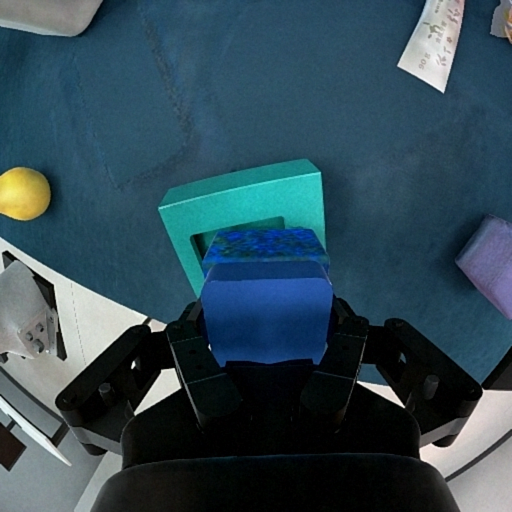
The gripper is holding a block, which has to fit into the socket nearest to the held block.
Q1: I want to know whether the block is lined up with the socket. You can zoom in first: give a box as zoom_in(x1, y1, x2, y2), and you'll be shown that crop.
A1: zoom_in(160, 170, 420, 430)
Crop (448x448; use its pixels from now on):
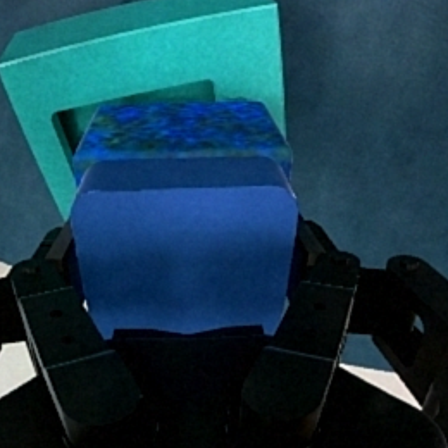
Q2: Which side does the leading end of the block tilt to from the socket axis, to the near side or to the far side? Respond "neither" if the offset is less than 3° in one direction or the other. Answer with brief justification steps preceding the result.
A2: If it were straight, the block would be seen about 40° from end-on
It's seen about 28° from end-on
Its back end leans 40 - 28 = 12° to the near side, so its leading end points to the far side
Answer: far side
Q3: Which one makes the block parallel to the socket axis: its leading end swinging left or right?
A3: left
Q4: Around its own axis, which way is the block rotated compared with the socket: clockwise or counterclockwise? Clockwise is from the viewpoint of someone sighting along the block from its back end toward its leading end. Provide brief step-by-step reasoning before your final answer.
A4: Across its leading end, its midline runs from (102, 181) to (262, 177)
Matched to the socket, that would run from (105, 192) to (262, 165)
So it's rolled about 9° clockwise
Answer: clockwise
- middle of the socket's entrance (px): (148, 162)
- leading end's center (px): (182, 179)
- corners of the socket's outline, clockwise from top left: (48, 113), (214, 77), (232, 202), (95, 228)
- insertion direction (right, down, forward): [-0.08, -0.58, 0.81]
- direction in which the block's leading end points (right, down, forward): [0.02, -0.41, 0.91]
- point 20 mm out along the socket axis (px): (150, 194)
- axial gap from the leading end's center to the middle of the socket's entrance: 11.3 mm
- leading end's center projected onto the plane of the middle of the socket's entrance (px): (179, 162)
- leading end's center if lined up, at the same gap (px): (149, 179)
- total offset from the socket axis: 13.3 mm
